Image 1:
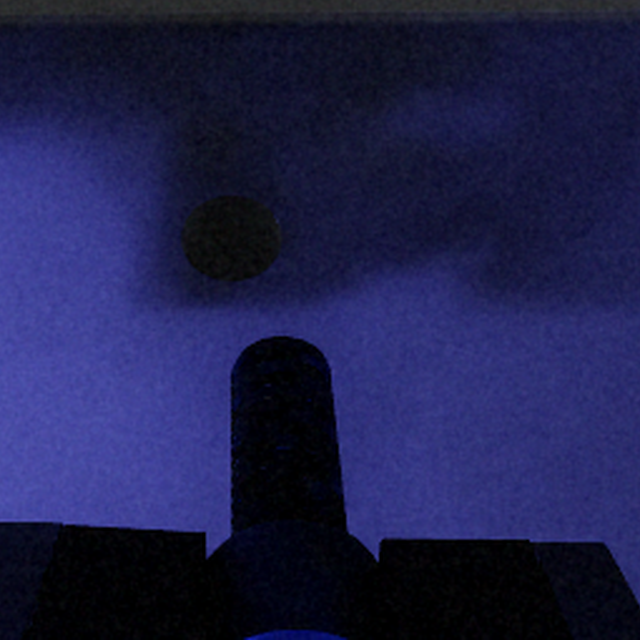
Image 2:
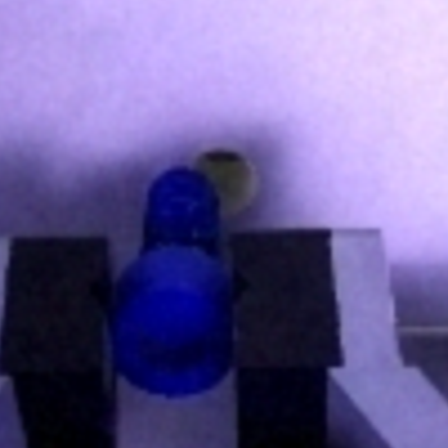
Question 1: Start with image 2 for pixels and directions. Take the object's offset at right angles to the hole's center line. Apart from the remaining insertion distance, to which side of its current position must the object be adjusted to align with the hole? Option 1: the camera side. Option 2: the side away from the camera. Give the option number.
2
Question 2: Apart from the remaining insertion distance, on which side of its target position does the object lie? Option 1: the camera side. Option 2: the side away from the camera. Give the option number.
1
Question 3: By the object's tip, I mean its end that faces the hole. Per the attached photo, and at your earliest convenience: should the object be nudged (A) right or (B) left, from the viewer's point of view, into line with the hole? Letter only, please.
A
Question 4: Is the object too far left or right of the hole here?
left
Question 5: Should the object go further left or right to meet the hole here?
right
